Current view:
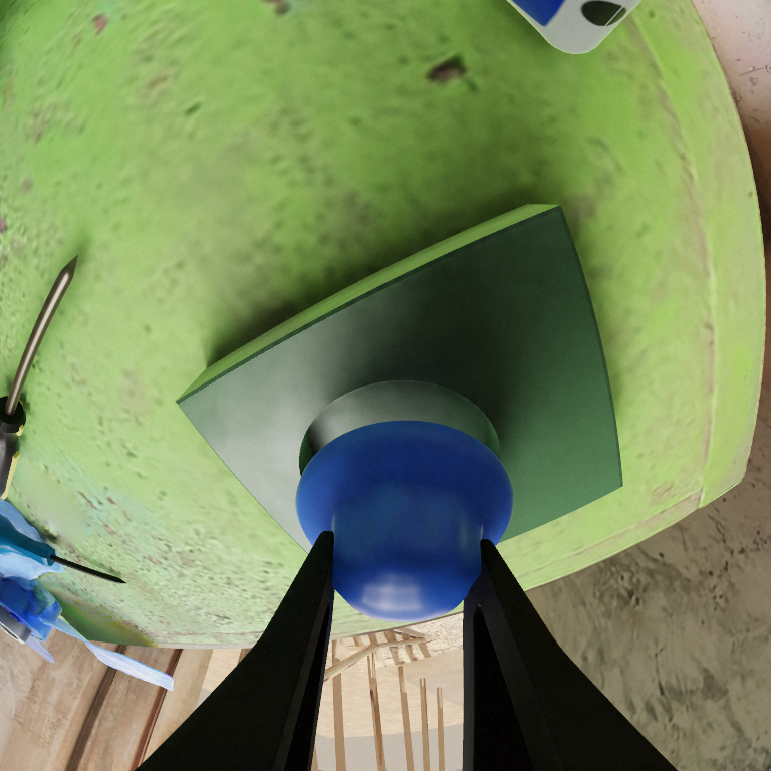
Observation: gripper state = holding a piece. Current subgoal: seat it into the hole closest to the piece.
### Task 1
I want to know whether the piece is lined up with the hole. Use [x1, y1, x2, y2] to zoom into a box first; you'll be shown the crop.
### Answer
[250, 290, 620, 660]
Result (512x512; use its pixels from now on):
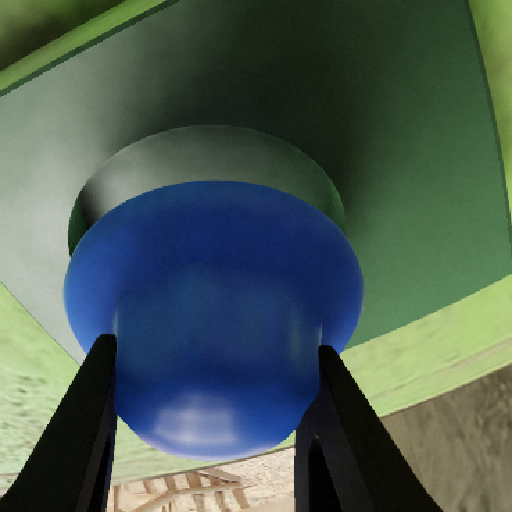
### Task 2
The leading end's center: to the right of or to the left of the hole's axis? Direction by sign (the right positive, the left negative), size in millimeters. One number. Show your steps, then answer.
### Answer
Leading end at (213, 306), hole at (208, 252)
Gap along the axis ≈ 16.3 mm
Pushed straight in, it lands at (210, 251)
Its miss has a component of 1.9 px to the right
Scale that way ≈ 4.71 px/mm
Offset = 1.9 / 4.71 = 0.4 mm
=> 0.4
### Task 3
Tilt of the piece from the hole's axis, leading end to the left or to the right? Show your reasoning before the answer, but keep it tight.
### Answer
Leading end at (213, 306)
20 mm back along its center line: (214, 392)
If it were straight, that would be at (219, 392)
The difference has a component of 5.3 px to the left
At about 6.27 px/mm, that's 5.3 / 6.27 = 0.8 mm
Its back end leans asin(0.8 / 20) = 2° that way, so its leading end points to the right
=> Right
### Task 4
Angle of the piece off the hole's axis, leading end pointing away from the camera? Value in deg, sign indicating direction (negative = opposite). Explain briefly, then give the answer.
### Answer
If it were straight, the piece would be seen about 46° from end-on
It's seen about 46° from end-on
Its back end leans 46 - 46 = 0°
=> 0
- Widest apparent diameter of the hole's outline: 279 px
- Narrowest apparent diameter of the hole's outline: 217 px
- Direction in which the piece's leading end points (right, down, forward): [0.04, -0.45, 0.89]
